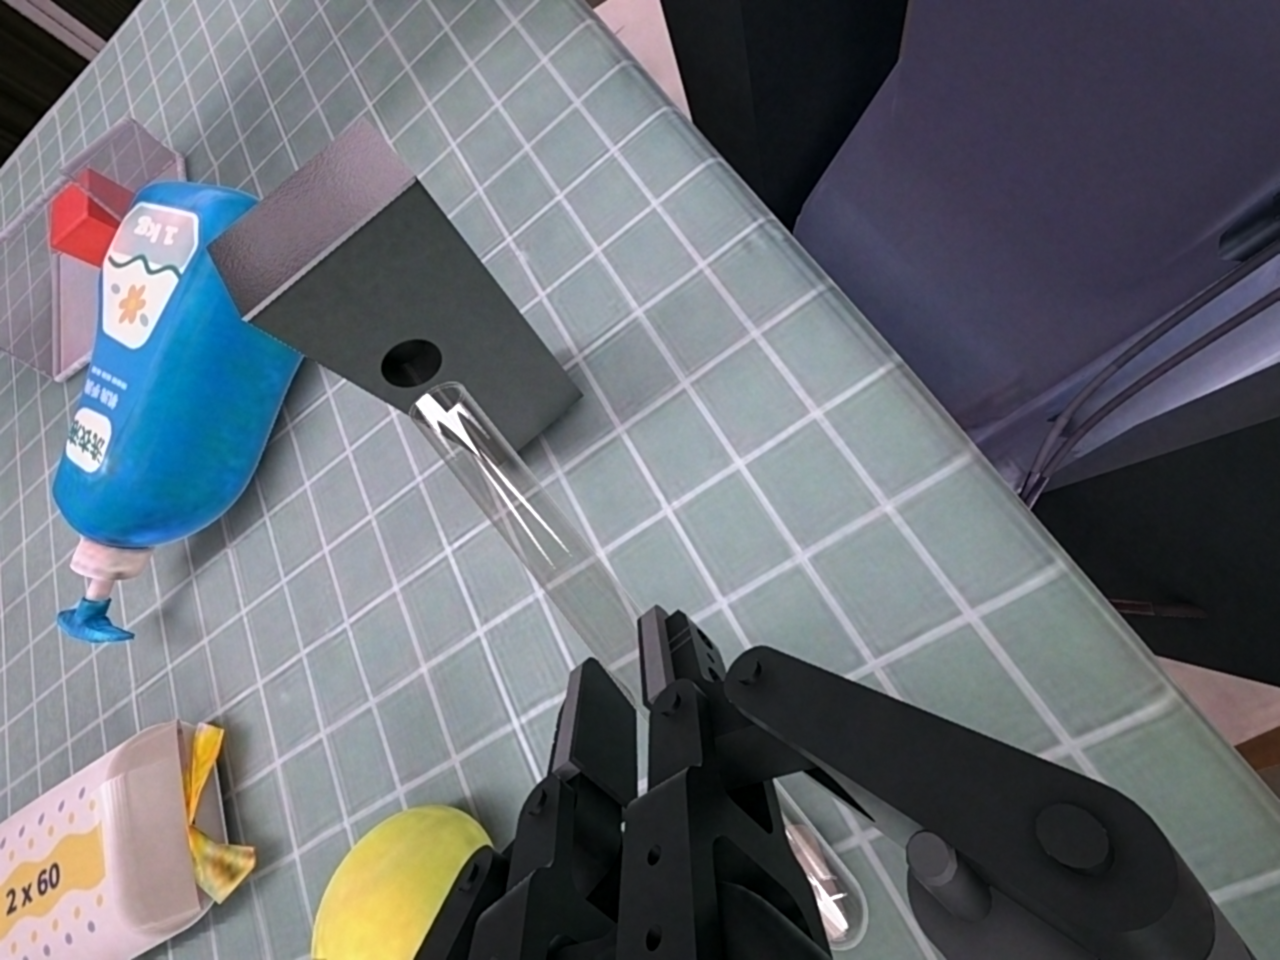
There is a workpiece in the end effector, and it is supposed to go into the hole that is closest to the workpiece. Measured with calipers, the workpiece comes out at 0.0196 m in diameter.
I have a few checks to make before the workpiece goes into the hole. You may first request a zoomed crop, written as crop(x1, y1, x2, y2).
crop(220, 230, 570, 580)
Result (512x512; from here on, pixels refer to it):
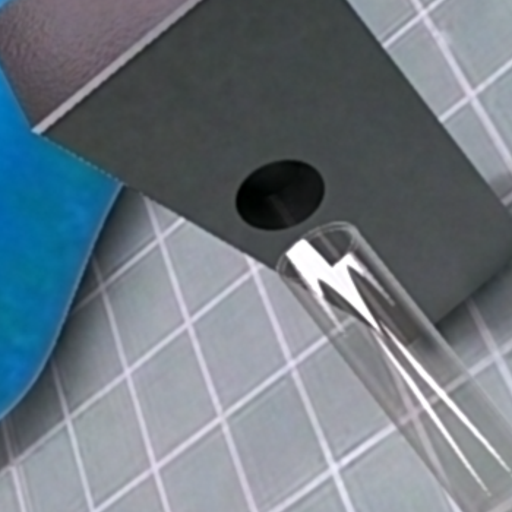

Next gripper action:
Swing the workpiece's tail end 4° left and 14° toward the camera, pivoting on its leading end. Move the workpiece 3.5 mm away from the camera. Then slide it straight in.

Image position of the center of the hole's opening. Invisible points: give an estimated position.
[281, 196]

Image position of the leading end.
[317, 252]

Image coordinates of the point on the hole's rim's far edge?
[300, 223]

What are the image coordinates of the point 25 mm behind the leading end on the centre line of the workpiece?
[386, 339]

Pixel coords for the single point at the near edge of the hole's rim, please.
[261, 166]

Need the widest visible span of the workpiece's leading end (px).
92 px

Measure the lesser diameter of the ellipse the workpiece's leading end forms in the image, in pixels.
43 px

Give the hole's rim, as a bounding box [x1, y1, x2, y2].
[235, 159, 325, 230]

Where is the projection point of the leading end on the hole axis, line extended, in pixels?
[325, 260]

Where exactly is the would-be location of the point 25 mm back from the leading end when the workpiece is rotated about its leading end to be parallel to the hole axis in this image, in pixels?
[371, 332]

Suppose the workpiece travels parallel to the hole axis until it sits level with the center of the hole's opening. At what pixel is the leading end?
[273, 187]
